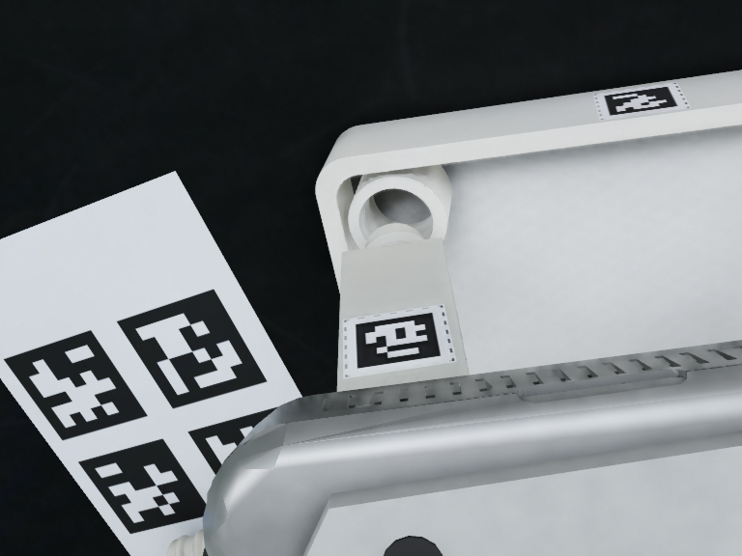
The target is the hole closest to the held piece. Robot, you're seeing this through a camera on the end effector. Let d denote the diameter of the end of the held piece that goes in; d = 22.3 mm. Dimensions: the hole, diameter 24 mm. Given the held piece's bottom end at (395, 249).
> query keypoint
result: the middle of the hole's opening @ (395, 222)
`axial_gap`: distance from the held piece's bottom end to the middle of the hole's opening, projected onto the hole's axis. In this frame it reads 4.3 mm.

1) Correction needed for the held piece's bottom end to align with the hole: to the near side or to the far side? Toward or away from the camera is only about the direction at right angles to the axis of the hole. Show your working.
Leading end at (395, 249), hole at (395, 222)
Gap along the axis ≈ 4.3 mm
Pushed straight in, it lands at (396, 243)
Its miss has a component of 19.8 px to the far side
Scale that way ≈ 2.69 px/mm
Offset = 19.8 / 2.69 = 7.4 mm
Final answer: near side
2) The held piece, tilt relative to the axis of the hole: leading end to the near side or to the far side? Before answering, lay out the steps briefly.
Leading end at (395, 249)
50 mm back along its center line: (402, 330)
If it were straight, that would be at (374, 331)
The difference has a component of 7.2 px to the near side
At about 2.99 px/mm, that's 7.2 / 2.99 = 2.4 mm
Its back end leans asin(2.4 / 50) = 3° that way, so its leading end points to the far side
Final answer: far side
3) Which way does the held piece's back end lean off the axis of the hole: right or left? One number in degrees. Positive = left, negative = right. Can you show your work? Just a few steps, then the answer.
Leading end at (395, 249)
50 mm back along its center line: (402, 330)
If it were straight, that would be at (374, 331)
The difference has a component of 27.0 px right
At about 3.6 px/mm, that's 27.0 / 3.6 = 7.5 mm
Its back end leans asin(7.5 / 50) = 9° that way, so its leading end points left
Final answer: -9
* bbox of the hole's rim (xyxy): [359, 188, 432, 255]
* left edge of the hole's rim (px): (359, 213)
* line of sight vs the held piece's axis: 27 degrees
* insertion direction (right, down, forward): [0.14, -0.49, 0.86]
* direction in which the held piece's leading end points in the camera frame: [-0.01, -0.48, 0.88]
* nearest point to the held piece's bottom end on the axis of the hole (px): (394, 228)
